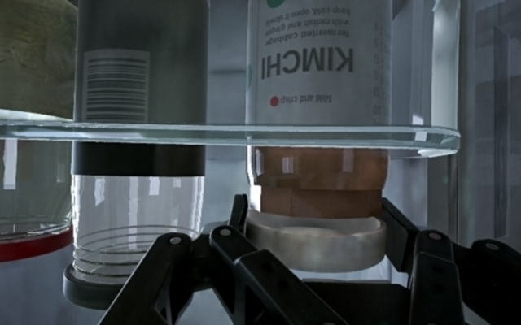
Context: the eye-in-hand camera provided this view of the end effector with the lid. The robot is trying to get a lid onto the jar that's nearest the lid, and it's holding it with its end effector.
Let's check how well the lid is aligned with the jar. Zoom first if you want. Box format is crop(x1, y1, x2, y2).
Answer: crop(200, 80, 440, 320)
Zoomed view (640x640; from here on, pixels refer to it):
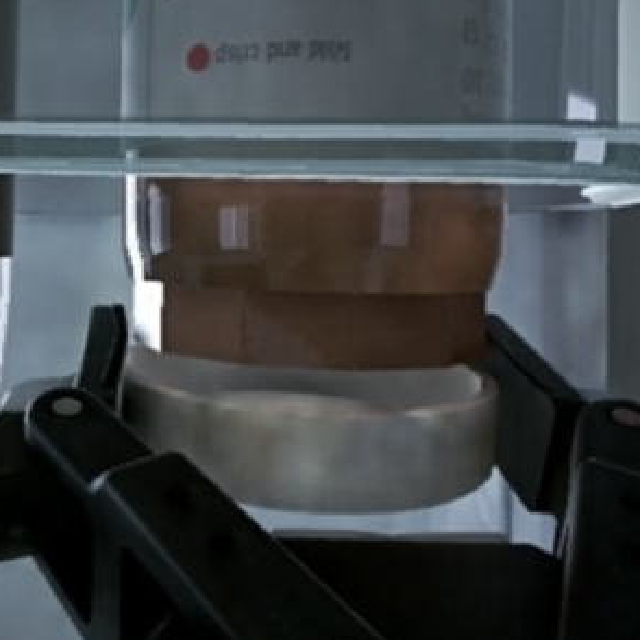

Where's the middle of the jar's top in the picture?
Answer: (301, 342)

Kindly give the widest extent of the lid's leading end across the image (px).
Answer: 387 px

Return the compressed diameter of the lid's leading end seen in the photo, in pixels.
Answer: 82 px

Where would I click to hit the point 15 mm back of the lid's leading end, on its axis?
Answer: (294, 437)

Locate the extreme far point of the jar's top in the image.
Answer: (301, 325)

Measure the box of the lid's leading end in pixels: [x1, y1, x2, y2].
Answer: [112, 330, 498, 416]

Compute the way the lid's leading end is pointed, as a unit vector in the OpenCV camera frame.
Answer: [0.03, -1.00, -0.03]

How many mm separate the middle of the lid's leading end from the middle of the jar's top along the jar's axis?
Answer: 4 mm

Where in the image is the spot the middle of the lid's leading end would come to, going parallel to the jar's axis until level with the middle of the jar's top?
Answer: (297, 342)

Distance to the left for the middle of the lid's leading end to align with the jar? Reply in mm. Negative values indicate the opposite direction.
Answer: -1

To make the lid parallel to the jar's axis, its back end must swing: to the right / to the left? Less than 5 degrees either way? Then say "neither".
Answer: neither

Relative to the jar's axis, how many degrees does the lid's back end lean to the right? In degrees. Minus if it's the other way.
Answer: -1

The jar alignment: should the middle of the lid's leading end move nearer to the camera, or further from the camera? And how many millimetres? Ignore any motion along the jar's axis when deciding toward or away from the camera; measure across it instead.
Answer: Can't tell exactly from this view: probably between 6 mm nearer and 9 mm further. I'd look again from closer, or from another side.

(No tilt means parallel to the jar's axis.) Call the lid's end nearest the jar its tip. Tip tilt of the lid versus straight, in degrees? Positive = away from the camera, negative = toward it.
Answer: -3°

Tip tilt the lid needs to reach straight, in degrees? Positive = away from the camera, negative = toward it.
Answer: +3°

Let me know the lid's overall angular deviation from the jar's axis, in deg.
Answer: 4 degrees
